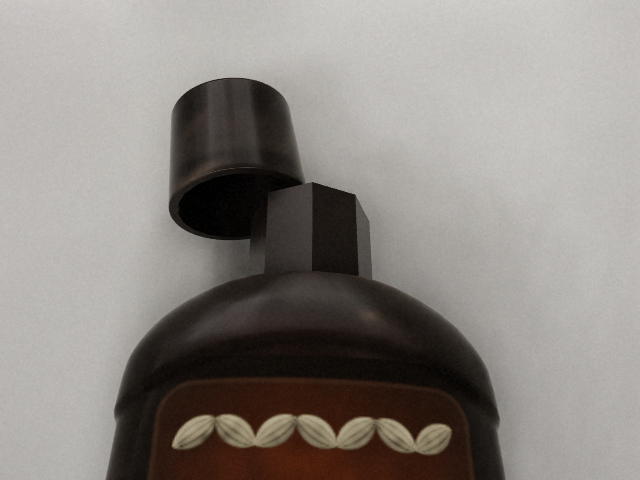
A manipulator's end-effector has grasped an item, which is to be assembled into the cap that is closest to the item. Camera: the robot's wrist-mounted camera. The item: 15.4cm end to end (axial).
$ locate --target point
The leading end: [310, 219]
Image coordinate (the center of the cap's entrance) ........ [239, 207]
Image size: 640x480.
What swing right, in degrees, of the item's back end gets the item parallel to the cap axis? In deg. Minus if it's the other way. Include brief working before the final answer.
Leading end at [310, 219]
50 mm back along its center line: [309, 437]
If it were straight, that would be at [343, 445]
The difference has a component of 34.0 px left
At about 5.33 px/mm, that's 34.0 / 5.33 = 6.4 mm
Its back end leans asin(6.4 / 50) = 7° that way, so its leading end points right
=> +7
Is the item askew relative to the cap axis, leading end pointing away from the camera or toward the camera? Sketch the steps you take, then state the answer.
If it were straight, the item would be seen about 61° from end-on
It's seen about 53° from end-on
Its back end leans 61 - 53 = 8° toward the camera, so its leading end points away from the camera
=> away
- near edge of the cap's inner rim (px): [233, 173]
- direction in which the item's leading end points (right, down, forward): [0.00, -0.82, 0.58]
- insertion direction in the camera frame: [-0.13, -0.88, 0.46]
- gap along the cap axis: 5.2 mm
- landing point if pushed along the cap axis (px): [307, 199]
